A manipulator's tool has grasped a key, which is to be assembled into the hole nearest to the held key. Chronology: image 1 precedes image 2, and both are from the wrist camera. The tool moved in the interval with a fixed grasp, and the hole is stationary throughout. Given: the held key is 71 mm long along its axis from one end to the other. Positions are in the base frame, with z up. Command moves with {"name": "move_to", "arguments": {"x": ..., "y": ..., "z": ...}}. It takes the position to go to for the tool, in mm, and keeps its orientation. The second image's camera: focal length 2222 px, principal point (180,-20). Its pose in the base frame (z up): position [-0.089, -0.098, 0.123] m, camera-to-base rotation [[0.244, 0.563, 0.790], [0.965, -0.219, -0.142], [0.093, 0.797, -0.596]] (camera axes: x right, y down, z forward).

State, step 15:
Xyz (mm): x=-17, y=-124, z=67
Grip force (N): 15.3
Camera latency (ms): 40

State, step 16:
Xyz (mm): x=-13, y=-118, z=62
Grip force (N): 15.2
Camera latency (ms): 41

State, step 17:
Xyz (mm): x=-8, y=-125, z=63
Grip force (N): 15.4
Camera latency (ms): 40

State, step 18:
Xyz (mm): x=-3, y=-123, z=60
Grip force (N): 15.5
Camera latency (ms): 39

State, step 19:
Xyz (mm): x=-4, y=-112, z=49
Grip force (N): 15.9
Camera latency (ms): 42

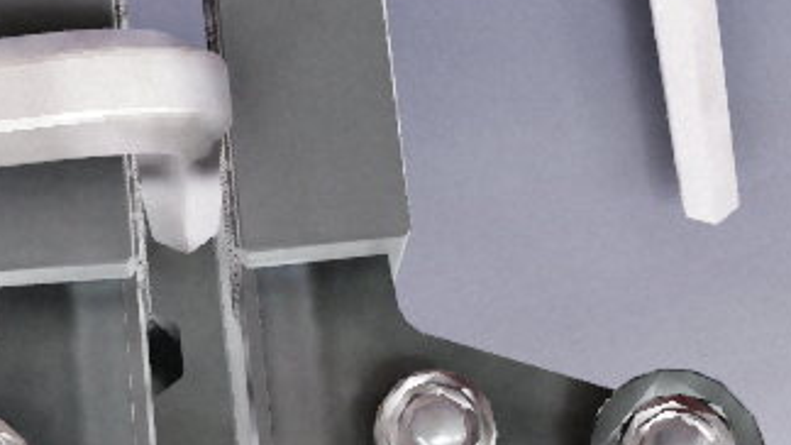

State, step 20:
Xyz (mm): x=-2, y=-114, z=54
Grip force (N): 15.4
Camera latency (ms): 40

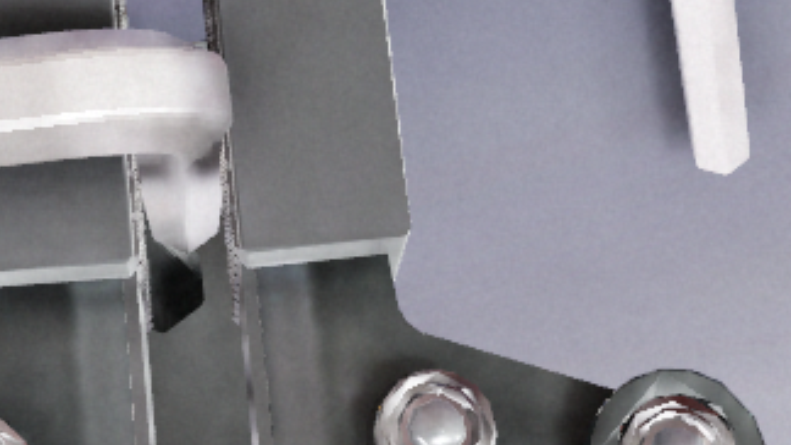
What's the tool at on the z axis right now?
54
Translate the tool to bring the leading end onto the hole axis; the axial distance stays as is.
{"name": "move_to", "arguments": {"x": -1, "y": -117, "z": 58}}
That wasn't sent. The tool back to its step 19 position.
{"name": "move_to", "arguments": {"x": -4, "y": -112, "z": 49}}
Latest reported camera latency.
40 ms
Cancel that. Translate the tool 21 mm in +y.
{"name": "move_to", "arguments": {"x": -2, "y": -93, "z": 54}}
